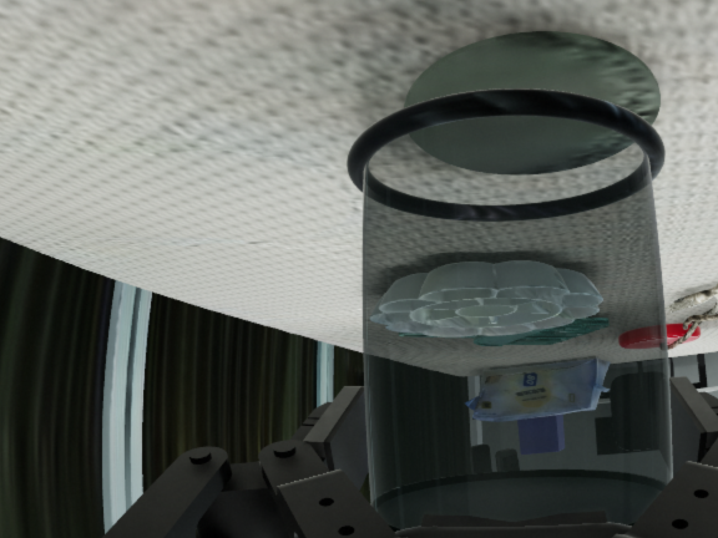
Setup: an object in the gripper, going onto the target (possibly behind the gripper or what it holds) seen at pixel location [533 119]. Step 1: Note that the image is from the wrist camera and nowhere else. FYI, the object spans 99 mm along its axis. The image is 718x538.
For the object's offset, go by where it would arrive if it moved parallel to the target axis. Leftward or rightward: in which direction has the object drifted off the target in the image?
Leftward

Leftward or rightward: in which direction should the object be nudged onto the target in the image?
Rightward

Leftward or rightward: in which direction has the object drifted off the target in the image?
Leftward

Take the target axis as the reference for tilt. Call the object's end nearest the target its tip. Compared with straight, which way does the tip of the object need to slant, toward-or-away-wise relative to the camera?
Away from the camera

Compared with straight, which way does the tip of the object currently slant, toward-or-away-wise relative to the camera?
Toward the camera
